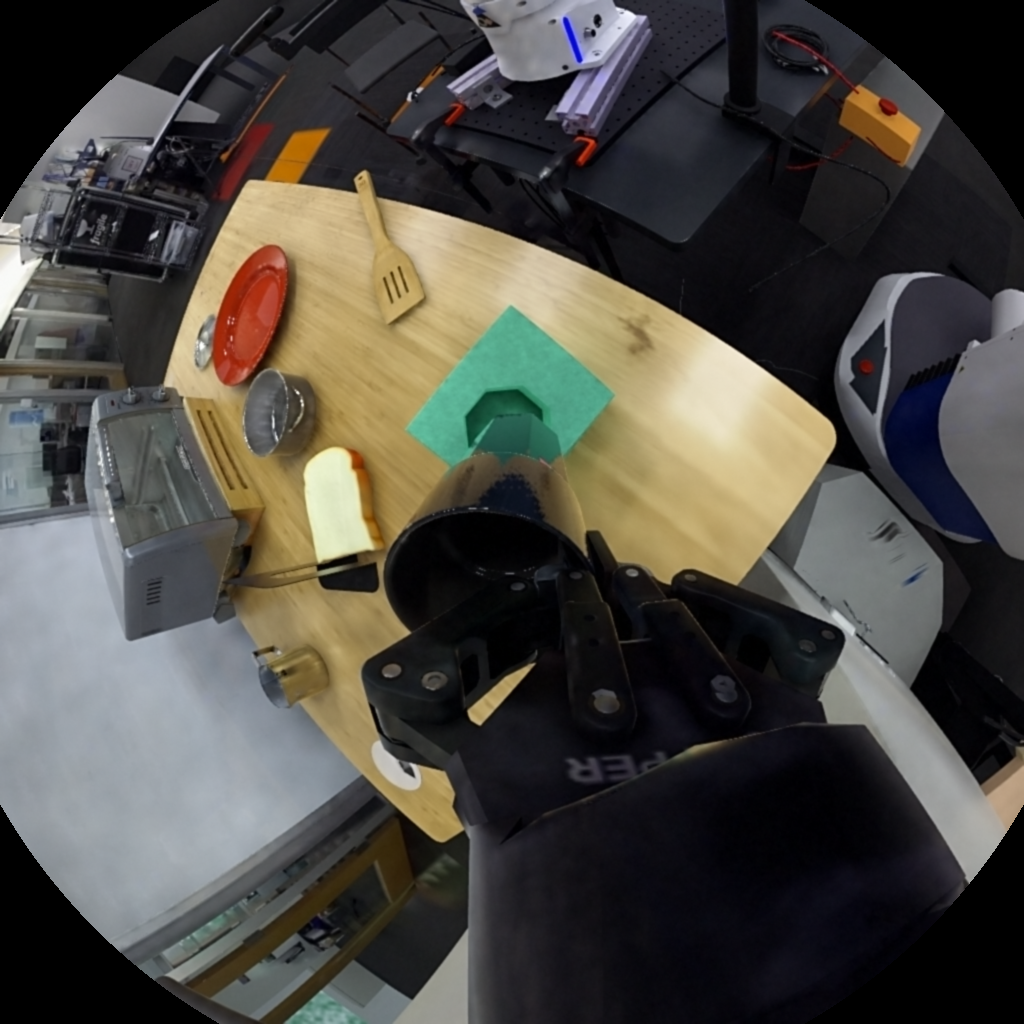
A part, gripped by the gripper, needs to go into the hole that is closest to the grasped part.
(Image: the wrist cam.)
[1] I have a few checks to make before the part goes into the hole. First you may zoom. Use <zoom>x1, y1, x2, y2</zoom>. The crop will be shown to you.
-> <zoom>300, 240, 670, 610</zoom>
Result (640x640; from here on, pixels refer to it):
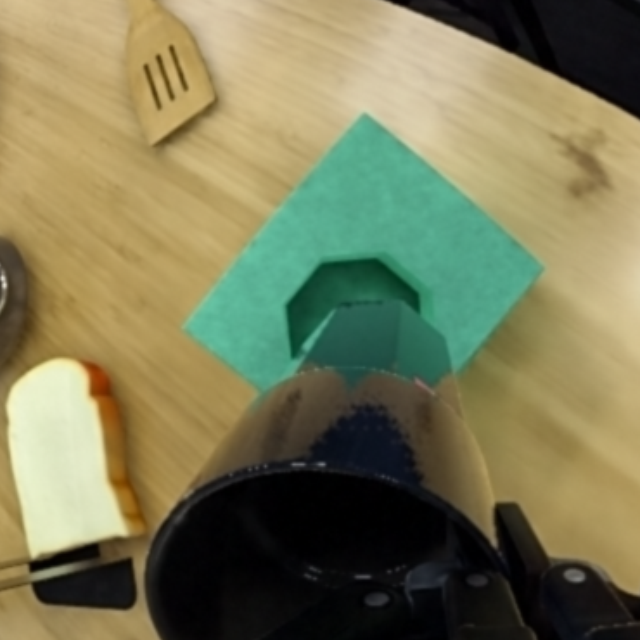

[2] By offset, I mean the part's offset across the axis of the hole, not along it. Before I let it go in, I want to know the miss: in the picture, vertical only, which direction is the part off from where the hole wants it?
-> Down

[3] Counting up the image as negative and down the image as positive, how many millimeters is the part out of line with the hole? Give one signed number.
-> +13 mm

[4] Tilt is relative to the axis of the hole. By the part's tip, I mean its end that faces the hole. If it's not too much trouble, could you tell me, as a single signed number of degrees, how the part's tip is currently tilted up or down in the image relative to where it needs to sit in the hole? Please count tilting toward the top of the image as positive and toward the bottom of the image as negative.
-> +18°

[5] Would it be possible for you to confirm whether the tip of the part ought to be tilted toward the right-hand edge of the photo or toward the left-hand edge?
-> It ought to be tilted toward the left-hand edge.
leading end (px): [376, 367]
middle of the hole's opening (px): [360, 328]
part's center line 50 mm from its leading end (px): [363, 434]
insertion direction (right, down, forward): [-0.07, -0.23, 0.97]

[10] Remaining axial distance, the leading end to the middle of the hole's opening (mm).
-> Hard to tell from nearly end-on: roughly 14 to 43 mm. A look from the side would settle it.
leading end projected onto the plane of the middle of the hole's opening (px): [370, 361]
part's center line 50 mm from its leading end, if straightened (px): [391, 382]
